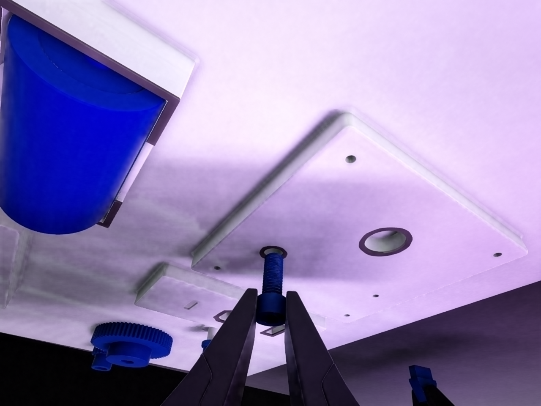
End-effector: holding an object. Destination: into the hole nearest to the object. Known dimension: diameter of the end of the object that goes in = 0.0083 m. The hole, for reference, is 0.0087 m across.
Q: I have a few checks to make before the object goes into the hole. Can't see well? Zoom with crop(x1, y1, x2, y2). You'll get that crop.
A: crop(210, 200, 340, 330)
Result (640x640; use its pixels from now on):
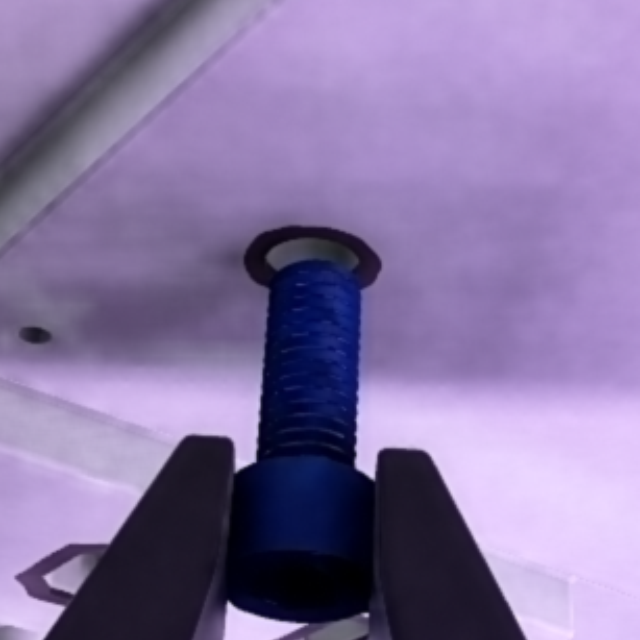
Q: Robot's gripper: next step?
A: Tilt the object's back end 4° away from the viewer, pivoting on its leading end. Shift the object 3.2 mm away from the viewer. Then slide it straight in.
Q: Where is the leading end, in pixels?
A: [315, 286]
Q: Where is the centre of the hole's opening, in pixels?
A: [312, 264]
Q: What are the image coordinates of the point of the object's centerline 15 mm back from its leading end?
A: [307, 436]
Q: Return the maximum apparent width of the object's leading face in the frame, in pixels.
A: 92
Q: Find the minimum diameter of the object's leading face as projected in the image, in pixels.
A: 53
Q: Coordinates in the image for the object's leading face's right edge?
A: [362, 289]
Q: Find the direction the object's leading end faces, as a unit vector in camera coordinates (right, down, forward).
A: [0.06, -0.71, 0.70]
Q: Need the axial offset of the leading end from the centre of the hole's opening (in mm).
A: 4.3
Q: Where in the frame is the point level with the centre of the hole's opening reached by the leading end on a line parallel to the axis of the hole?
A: [317, 245]
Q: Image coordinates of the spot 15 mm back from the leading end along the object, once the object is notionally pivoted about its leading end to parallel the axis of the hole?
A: [309, 442]
